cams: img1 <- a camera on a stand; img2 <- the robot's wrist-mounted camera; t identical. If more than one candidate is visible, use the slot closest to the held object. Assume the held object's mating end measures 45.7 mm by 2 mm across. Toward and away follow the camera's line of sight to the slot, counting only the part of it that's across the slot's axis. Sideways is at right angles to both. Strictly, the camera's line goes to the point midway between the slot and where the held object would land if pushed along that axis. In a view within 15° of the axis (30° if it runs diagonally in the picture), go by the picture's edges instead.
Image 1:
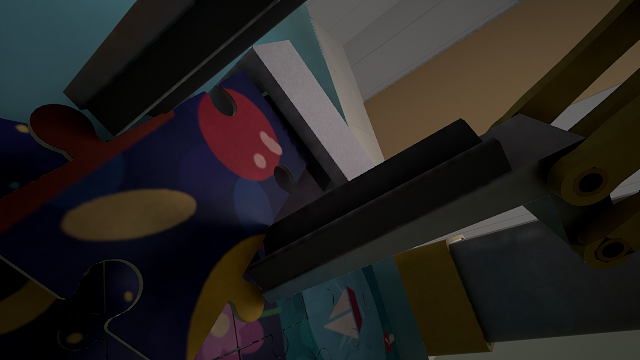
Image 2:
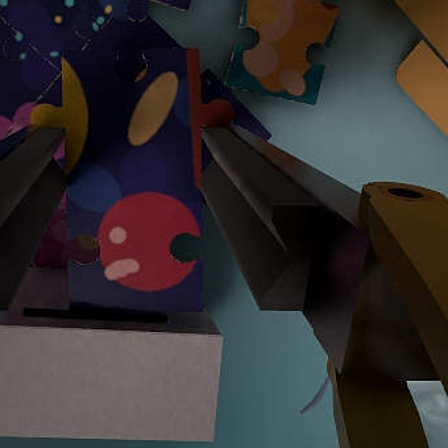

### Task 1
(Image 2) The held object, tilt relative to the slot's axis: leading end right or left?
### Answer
Right
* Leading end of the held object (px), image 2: (136,312)

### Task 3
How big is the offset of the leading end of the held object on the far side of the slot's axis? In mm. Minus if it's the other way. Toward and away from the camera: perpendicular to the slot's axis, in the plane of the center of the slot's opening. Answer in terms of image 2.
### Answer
-1

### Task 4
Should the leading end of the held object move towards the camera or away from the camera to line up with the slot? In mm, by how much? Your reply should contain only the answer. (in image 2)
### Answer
Away, 1 mm
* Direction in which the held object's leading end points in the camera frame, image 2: [0.02, 1.00, 0.04]
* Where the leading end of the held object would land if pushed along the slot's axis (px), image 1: (279,117)
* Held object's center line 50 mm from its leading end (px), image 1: (209,187)
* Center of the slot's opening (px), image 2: (96,315)

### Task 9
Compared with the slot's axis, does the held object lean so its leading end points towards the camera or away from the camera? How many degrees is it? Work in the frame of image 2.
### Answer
Towards, 1 degree

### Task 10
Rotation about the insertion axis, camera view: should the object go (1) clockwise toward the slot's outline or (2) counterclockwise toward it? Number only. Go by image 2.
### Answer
2

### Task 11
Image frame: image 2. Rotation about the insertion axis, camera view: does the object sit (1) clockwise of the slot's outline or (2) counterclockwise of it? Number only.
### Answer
1
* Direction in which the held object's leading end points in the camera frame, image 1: [0.27, -0.56, 0.78]
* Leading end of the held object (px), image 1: (277,119)
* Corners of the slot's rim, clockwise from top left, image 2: (23,307), (168,314), (171,323), (18,316)
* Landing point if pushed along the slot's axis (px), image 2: (135,319)
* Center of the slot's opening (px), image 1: (296,144)
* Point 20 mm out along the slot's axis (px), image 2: (100,258)

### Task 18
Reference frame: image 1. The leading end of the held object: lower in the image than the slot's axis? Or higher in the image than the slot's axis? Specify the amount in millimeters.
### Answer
Higher, 13 mm

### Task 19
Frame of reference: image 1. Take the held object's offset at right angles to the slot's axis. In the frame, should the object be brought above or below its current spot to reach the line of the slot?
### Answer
Below
